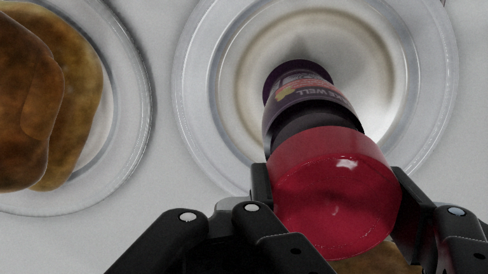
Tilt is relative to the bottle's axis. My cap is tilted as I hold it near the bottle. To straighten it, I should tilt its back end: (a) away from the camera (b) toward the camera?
b
